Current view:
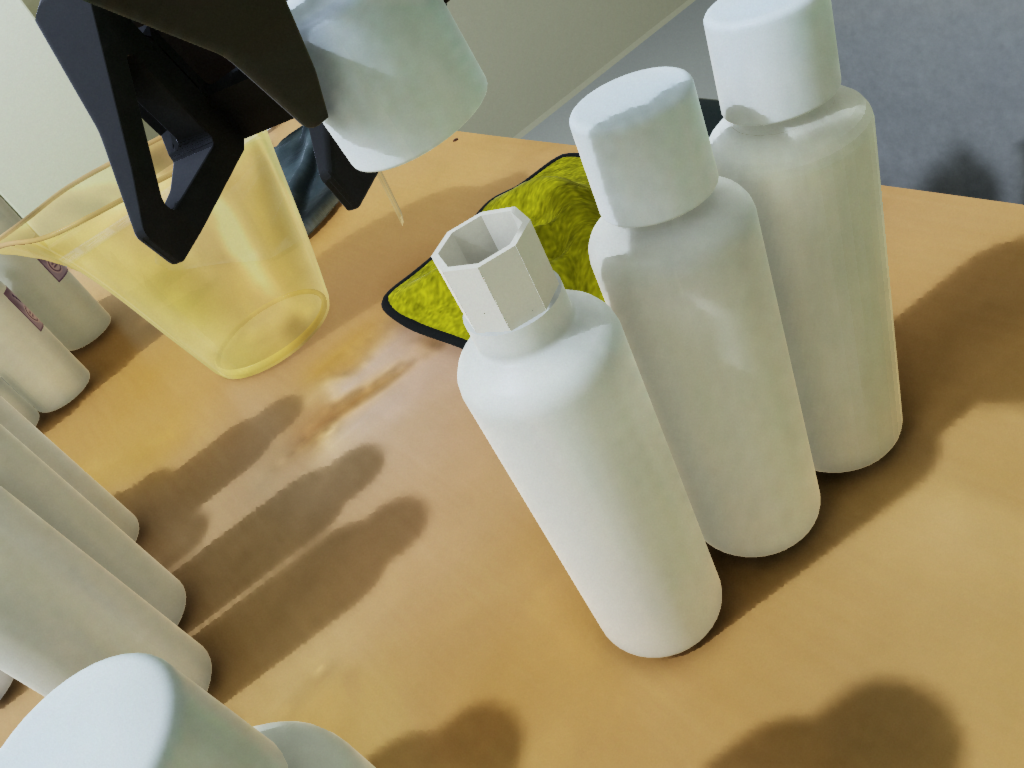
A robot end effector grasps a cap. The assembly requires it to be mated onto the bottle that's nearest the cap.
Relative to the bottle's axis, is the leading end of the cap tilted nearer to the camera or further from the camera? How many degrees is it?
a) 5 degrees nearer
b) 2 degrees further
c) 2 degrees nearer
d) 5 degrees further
b

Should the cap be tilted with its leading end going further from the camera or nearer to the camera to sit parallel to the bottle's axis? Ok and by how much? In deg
2 degrees nearer

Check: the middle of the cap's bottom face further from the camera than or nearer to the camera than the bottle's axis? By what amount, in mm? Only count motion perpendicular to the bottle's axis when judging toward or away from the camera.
5.9 mm nearer

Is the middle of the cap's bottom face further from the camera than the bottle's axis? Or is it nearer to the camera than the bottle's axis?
nearer

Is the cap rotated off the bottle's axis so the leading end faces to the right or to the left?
right

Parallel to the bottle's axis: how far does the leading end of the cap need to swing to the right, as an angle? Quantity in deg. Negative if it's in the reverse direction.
-5

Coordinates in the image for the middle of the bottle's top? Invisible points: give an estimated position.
[479, 237]

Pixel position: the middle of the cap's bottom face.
[418, 122]

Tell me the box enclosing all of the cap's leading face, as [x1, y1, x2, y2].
[352, 73, 488, 174]

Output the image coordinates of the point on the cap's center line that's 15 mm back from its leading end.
[365, 35]

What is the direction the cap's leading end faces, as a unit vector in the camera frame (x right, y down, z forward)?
[0.45, 0.63, 0.63]

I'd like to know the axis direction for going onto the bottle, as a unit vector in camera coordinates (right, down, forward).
[0.37, 0.70, 0.61]

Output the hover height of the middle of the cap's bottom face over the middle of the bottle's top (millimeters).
25.8

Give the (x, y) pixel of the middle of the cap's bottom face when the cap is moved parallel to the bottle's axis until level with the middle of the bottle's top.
[483, 252]
